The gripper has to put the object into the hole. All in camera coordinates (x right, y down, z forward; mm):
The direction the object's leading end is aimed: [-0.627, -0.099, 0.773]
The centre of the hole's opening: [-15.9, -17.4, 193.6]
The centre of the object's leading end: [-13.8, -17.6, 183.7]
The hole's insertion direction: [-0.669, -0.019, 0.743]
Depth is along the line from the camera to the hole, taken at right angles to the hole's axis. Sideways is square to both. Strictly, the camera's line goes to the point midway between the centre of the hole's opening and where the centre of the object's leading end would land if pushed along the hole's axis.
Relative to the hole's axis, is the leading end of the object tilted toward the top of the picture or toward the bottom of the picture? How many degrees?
4° up
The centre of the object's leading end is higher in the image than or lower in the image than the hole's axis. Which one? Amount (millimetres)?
1.1 mm higher
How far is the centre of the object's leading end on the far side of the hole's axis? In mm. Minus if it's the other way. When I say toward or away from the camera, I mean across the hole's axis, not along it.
-5.0
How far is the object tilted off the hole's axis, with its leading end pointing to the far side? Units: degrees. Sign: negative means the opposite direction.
4
